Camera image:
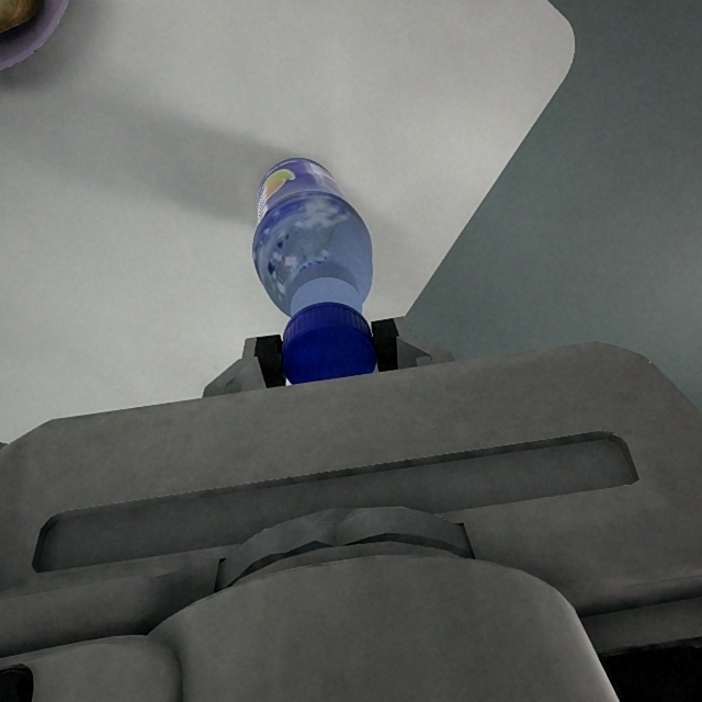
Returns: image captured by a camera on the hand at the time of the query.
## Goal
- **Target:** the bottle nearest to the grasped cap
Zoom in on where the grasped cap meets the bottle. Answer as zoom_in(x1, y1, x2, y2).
zoom_in(240, 240, 400, 400)
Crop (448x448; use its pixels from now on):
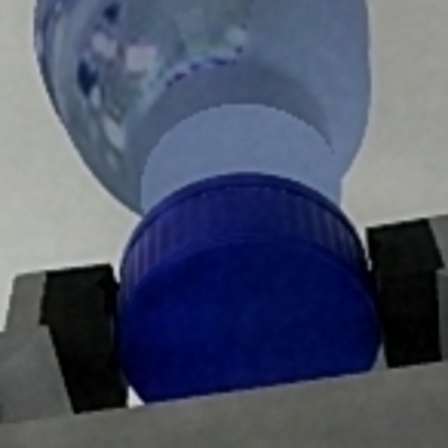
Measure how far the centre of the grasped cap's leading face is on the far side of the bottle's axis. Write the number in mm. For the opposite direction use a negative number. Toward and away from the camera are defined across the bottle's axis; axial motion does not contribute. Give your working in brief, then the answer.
Leading end at (244, 281), bottle at (243, 194)
Gap along the axis ≈ 17.2 mm
Pushed straight on, it lands at (233, 228)
Its miss has a component of 30.9 px to the far side
Scale that way ≈ 5.03 px/mm
Offset = 30.9 / 5.03 = 6.1 mm
Answer: 6.1
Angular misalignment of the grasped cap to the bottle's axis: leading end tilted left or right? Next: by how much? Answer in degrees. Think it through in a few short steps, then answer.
Leading end at (244, 281)
10 mm back along its center line: (248, 317)
If it were straight, that would be at (252, 316)
The difference has a component of 3.5 px left
At about 6.45 px/mm, that's 3.5 / 6.45 = 0.5 mm
Its back end leans asin(0.5 / 10) = 3° that way, so its leading end points right
Answer: Right, 3 degrees
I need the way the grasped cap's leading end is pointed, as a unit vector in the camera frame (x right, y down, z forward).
[-0.11, -0.57, 0.81]
